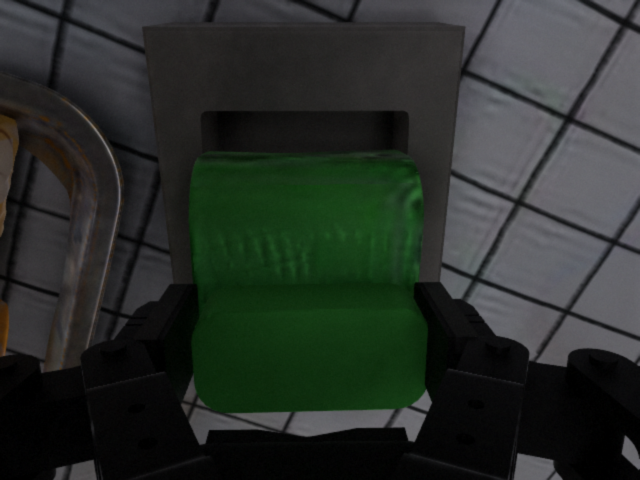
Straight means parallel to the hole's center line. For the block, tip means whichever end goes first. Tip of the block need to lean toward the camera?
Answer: Yes
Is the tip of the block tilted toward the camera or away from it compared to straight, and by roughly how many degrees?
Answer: Away from the camera, 8°
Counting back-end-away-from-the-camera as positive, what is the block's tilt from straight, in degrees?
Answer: -8 degrees
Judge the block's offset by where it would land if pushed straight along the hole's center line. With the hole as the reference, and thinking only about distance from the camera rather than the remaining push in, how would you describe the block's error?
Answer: Further from the camera than the target
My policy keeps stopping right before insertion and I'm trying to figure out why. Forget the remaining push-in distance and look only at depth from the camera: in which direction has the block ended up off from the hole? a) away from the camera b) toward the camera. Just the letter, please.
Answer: a
